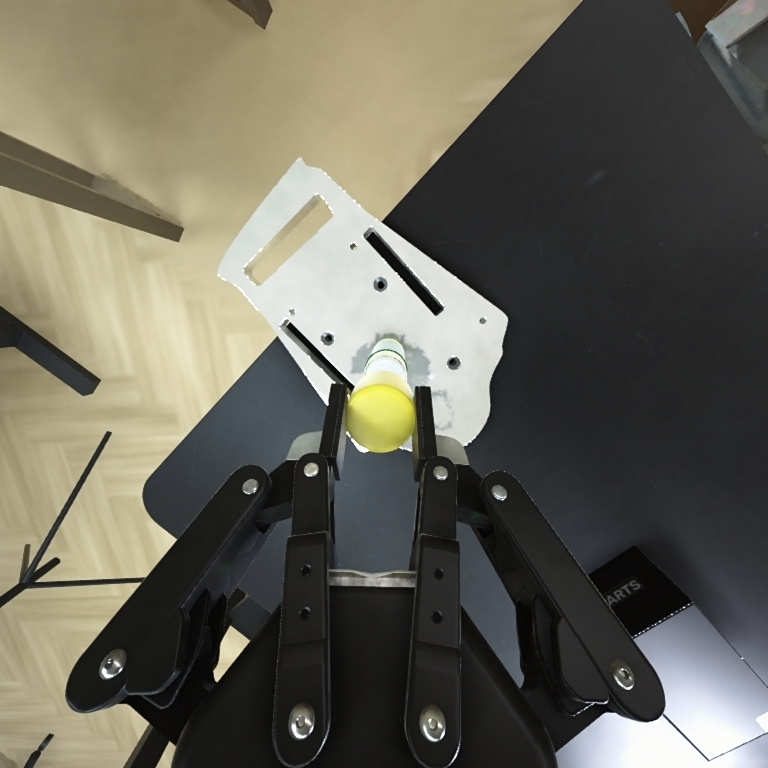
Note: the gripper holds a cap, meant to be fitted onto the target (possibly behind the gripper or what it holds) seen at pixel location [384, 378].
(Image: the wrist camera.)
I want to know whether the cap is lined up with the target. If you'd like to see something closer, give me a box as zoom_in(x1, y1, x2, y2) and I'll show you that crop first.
zoom_in(310, 330, 420, 440)
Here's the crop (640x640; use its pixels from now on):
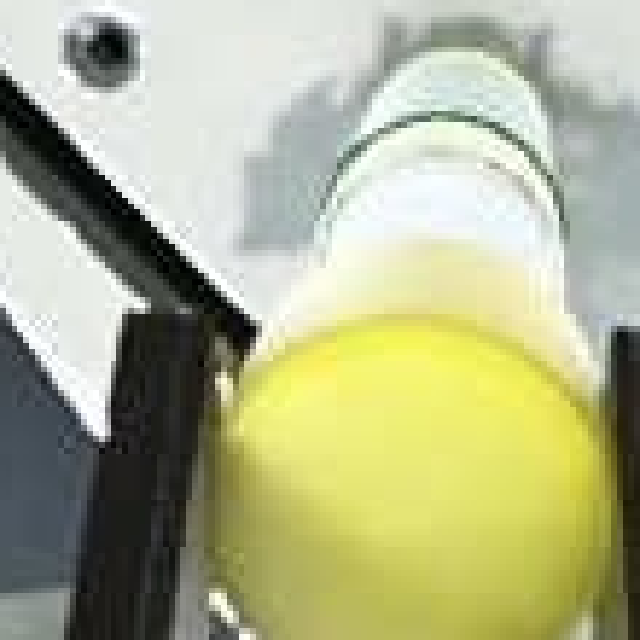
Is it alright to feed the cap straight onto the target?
Not yet. Shift the cap 5.0 mm toward the top of the picture. Then guide it straight on.
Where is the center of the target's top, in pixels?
[436, 280]
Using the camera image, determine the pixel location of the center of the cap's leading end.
[421, 409]
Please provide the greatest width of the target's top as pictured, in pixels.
235
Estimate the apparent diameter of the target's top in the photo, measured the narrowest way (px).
226
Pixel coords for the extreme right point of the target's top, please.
[554, 281]
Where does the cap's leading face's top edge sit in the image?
[421, 235]
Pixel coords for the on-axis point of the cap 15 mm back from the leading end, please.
[414, 463]
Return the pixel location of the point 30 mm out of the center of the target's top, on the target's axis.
[426, 353]
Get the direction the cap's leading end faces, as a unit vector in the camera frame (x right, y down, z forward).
[0.03, -0.24, 0.97]
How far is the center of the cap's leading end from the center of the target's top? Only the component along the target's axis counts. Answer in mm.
Unclear from nearly end-on: about 17 to 37 mm. A side view would settle it.
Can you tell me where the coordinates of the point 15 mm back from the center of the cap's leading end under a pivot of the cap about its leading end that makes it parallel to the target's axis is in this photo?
[414, 461]
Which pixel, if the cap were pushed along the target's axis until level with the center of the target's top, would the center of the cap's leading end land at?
[432, 327]
